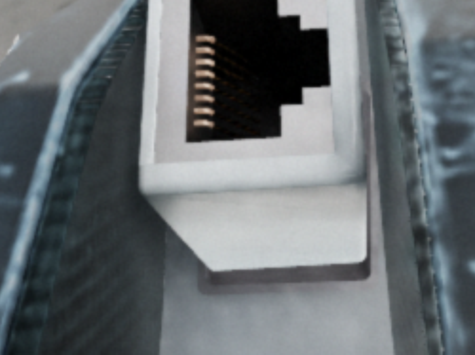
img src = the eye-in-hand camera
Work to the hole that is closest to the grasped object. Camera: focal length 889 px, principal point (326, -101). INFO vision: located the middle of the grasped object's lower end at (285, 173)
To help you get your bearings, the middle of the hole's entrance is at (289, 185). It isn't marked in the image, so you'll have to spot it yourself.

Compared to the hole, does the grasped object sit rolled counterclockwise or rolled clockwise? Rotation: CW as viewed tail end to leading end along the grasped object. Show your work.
Across its leading end, its midline runs from (209, 178) to (360, 169)
Matched to the hole, that would run from (210, 175) to (360, 172)
So it's rolled about 2° counterclockwise
Final answer: counterclockwise

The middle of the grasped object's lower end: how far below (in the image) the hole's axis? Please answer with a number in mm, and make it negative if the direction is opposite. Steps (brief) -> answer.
Leading end at (285, 173), hole at (289, 185)
Gap along the axis ≈ 7.2 mm
Pushed straight in, it lands at (281, 161)
Its miss has a component of 24.1 px up in the image
Scale that way ≈ 8.69 px/mm
Offset = 24.1 / 8.69 = 2.8 mm
Final answer: -2.8

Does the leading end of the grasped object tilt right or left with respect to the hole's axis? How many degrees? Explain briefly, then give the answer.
Leading end at (285, 173)
30 mm back along its center line: (257, 80)
If it were straight, that would be at (309, 251)
The difference has a component of 51.2 px left
At about 12.64 px/mm, that's 51.2 / 12.64 = 4.1 mm
Its tail end leans asin(4.1 / 30) = 8° that way, so its leading end points right
Final answer: right, 8°

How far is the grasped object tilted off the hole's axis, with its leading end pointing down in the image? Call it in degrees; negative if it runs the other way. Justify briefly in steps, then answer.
Leading end at (285, 173)
30 mm back along its center line: (257, 80)
If it were straight, that would be at (309, 251)
The difference has a component of 164.7 px up in the image
At about 12.96 px/mm, that's 164.7 / 12.96 = 12.7 mm
Its tail end leans asin(12.7 / 30) = 25° that way, so its leading end points down in the image
Final answer: 25

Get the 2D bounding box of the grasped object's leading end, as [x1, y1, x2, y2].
[208, 84, 366, 272]

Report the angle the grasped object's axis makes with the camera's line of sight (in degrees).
15°

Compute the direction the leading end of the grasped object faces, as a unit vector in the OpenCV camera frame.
[0.04, 0.52, 0.86]
